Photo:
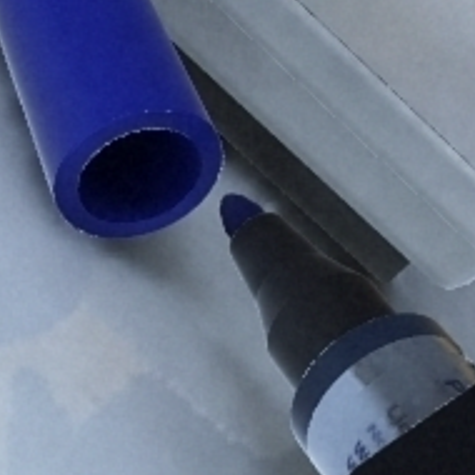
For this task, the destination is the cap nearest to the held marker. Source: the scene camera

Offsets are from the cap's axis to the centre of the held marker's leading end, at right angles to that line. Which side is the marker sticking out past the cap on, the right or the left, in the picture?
right

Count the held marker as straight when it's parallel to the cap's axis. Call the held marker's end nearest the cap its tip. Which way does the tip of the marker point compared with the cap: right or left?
Left

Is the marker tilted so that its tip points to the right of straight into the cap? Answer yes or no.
no

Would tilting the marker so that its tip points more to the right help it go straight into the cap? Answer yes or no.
yes

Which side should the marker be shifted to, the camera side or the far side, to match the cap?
The camera side, 3.6 mm.

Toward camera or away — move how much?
3.6 mm toward the camera.

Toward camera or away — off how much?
3.6 mm away from the camera.
